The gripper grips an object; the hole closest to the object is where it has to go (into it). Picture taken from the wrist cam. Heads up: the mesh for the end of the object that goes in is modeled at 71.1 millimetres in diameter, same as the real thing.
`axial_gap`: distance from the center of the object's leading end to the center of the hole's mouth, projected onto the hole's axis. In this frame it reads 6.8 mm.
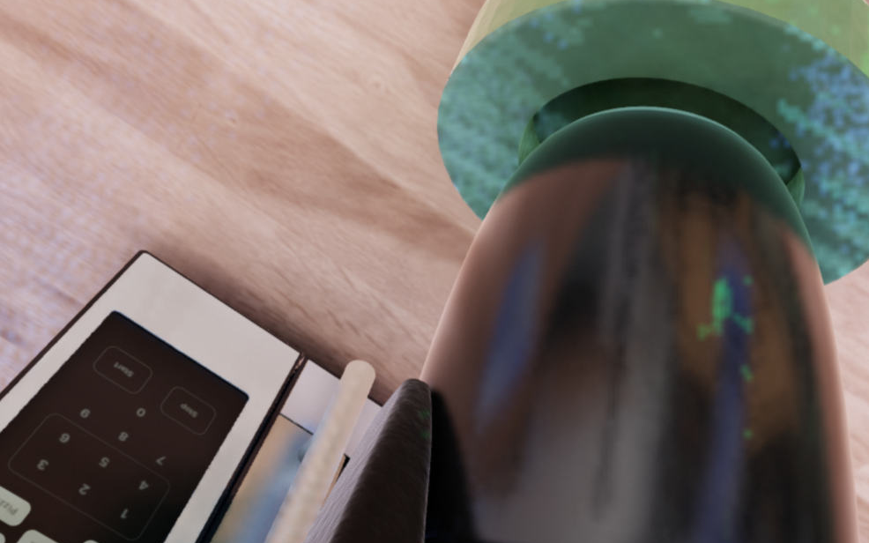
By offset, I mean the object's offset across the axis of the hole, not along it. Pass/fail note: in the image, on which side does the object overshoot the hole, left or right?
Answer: Left

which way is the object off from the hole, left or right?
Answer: left

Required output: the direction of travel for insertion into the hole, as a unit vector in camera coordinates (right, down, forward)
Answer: [0.29, -0.77, 0.57]

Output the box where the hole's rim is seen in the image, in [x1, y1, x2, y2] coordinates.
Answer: [518, 77, 804, 264]

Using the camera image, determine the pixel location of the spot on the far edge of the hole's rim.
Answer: [636, 259]

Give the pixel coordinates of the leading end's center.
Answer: [649, 187]

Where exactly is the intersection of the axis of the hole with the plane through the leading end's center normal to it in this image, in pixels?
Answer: [649, 202]

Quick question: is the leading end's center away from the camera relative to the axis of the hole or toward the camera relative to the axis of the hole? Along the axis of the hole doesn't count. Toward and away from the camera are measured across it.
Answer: Toward

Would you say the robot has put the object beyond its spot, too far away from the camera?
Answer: No

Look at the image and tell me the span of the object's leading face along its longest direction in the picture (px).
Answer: 243

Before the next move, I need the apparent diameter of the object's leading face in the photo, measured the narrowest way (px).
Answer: 151

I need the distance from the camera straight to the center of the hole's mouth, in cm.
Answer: 21.6 cm

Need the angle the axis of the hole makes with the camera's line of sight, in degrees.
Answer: 50.2

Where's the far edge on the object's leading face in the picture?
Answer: [635, 253]

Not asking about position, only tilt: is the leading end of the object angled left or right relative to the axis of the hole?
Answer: Left

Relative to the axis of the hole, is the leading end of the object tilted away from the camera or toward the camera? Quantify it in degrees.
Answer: 0.3 degrees away

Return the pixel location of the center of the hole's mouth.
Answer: [653, 181]

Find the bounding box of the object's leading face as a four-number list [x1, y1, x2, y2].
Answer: [533, 103, 774, 255]

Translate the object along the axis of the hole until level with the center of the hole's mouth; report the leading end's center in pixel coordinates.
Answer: [653, 166]
